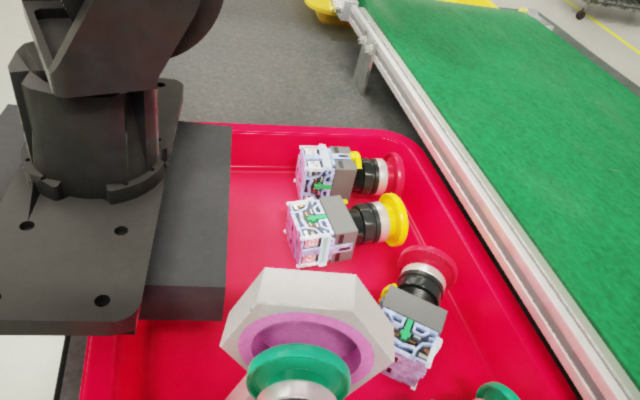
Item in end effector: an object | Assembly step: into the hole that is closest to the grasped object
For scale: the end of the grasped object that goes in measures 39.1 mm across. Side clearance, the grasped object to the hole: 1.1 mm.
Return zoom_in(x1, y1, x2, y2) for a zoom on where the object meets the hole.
zoom_in(190, 200, 390, 400)
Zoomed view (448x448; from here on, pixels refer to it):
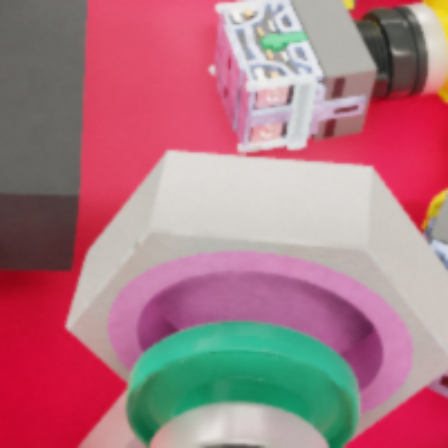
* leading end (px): [244, 375]
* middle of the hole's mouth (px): [259, 346]
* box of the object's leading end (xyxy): [141, 313, 347, 431]
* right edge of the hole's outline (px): [382, 364]
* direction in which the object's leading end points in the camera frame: [0.02, -0.62, 0.79]
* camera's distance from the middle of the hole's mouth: 19.0 cm
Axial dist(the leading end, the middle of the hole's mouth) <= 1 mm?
yes
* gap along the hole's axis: 0.8 mm
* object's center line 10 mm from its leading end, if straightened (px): [236, 430]
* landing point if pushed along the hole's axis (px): [245, 371]
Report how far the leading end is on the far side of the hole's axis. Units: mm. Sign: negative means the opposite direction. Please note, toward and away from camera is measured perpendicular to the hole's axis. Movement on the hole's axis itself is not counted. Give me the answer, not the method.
8.0
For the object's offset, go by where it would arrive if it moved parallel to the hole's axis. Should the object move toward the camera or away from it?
toward
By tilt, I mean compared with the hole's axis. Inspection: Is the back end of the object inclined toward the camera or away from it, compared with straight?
The back end is inclined 2° toward the camera.
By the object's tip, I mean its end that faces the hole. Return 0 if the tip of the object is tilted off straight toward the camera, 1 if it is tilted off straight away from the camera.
1
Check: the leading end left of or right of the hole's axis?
left
